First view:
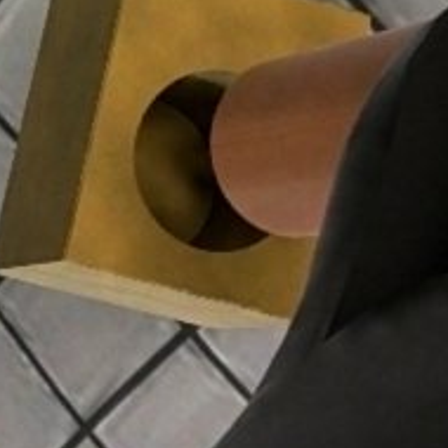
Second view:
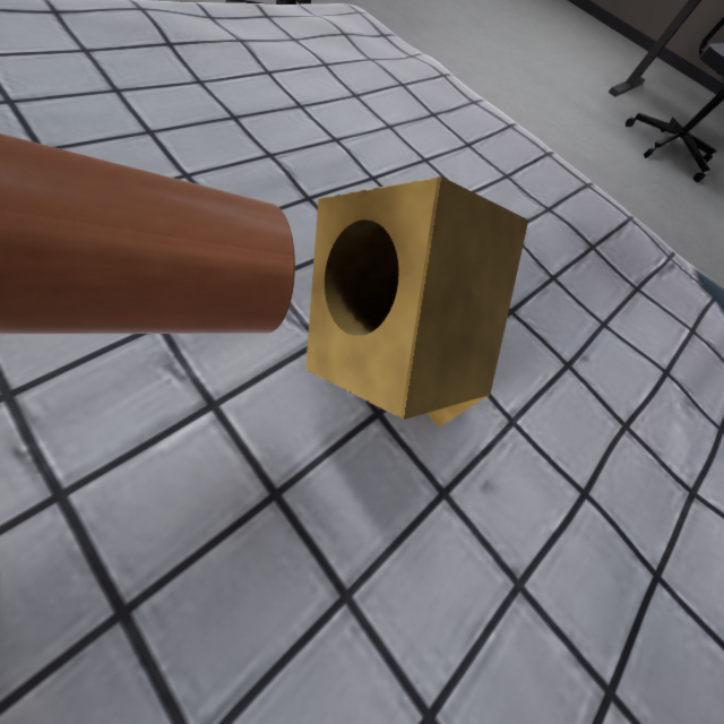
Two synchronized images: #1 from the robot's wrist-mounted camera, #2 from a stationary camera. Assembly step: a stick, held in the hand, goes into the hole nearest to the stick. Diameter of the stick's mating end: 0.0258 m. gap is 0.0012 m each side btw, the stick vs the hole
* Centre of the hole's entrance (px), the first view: [219, 160]
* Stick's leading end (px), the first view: [290, 147]
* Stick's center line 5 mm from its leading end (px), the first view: [306, 144]
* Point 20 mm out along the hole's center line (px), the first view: [271, 148]
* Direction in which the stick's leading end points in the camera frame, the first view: [-0.41, 0.11, 0.90]
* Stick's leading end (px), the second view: [267, 271]
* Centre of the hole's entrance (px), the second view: [356, 279]
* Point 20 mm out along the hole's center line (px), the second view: [284, 271]
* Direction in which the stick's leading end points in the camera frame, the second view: [0.78, -0.06, 0.62]
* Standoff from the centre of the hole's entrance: 0.0231 m
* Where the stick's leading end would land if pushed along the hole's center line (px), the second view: [352, 280]
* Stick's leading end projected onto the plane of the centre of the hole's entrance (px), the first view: [228, 161]
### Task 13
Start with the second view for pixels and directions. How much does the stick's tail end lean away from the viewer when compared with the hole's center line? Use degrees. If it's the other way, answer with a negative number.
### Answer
3
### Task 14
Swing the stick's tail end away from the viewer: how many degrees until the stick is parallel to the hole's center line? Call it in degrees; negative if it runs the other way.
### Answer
-3
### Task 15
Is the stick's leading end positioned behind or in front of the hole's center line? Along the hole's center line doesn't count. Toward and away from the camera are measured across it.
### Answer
Behind
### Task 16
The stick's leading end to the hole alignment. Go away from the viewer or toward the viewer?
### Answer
Toward
